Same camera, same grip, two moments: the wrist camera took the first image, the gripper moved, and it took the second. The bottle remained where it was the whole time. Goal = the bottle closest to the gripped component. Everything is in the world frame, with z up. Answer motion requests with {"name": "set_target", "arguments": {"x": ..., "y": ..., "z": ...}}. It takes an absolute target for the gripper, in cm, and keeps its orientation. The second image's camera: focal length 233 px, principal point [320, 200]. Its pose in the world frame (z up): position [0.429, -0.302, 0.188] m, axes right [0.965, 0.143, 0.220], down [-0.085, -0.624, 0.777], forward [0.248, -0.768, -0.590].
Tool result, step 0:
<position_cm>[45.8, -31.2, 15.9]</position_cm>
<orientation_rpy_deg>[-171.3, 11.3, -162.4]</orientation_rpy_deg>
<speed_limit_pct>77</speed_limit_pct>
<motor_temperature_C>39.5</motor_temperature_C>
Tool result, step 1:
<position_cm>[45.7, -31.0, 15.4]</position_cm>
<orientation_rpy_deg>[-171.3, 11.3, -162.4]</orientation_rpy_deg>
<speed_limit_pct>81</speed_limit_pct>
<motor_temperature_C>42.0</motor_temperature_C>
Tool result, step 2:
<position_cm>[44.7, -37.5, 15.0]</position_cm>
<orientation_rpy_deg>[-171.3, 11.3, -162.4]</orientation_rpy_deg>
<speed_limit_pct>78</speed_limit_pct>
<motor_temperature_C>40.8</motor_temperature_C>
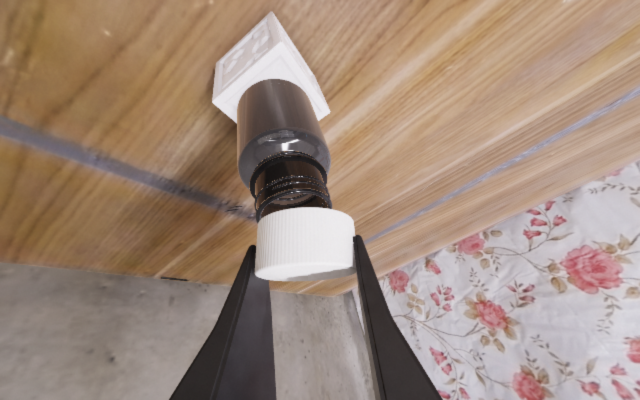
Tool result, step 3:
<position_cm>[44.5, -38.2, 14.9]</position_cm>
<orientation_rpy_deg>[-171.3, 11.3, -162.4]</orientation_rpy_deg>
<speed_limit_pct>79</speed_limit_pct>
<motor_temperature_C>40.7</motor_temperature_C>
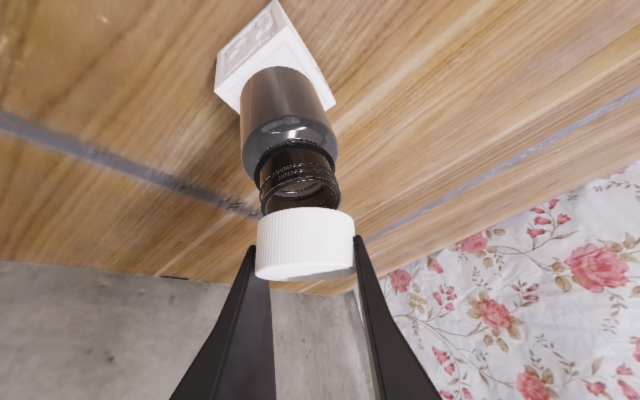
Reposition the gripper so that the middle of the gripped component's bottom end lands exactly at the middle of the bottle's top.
{"name": "set_target", "arguments": {"x": 44.5, "y": -38.0, "z": 14.1}}
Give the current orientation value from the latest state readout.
[-171.3, 11.3, -162.4]
